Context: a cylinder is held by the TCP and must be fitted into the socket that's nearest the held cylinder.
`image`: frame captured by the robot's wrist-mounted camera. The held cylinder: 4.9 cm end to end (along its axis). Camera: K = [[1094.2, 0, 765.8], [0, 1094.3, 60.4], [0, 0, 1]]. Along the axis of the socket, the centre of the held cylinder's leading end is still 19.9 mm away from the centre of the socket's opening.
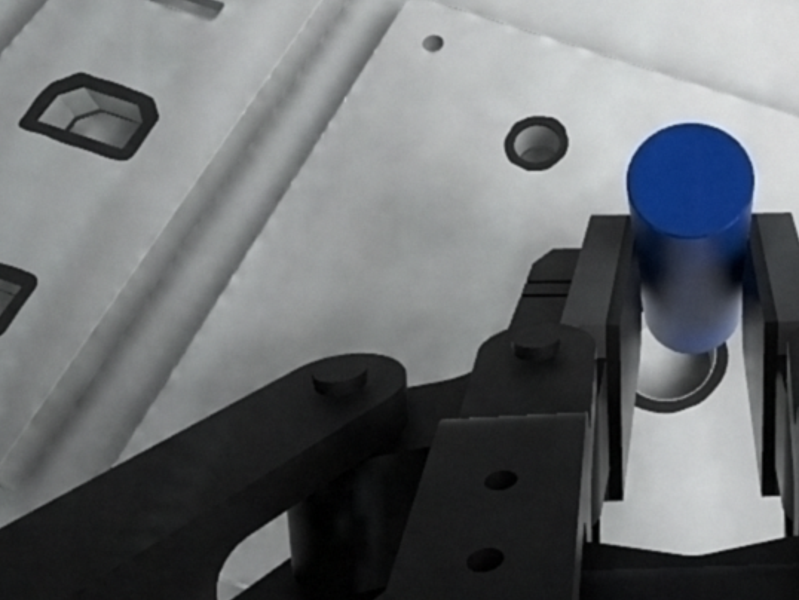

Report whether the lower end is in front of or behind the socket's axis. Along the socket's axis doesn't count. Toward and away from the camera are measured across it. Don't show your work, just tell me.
Behind
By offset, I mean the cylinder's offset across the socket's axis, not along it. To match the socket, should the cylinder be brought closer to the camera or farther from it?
Closer
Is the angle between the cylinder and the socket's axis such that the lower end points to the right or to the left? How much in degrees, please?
Right, 3°
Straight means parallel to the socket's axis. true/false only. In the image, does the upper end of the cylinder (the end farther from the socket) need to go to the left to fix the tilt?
false
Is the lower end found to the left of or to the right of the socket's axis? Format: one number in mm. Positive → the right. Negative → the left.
+3.5
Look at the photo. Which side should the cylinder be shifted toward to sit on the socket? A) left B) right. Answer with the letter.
A
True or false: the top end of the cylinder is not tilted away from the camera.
True
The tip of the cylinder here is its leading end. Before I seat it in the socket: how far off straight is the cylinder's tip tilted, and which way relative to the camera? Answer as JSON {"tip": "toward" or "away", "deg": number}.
{"tip": "away", "deg": 3}
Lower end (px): (692, 306)
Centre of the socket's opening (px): (666, 352)
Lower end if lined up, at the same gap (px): (670, 310)
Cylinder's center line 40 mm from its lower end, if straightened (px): (708, 193)
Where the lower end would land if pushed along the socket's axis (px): (686, 348)
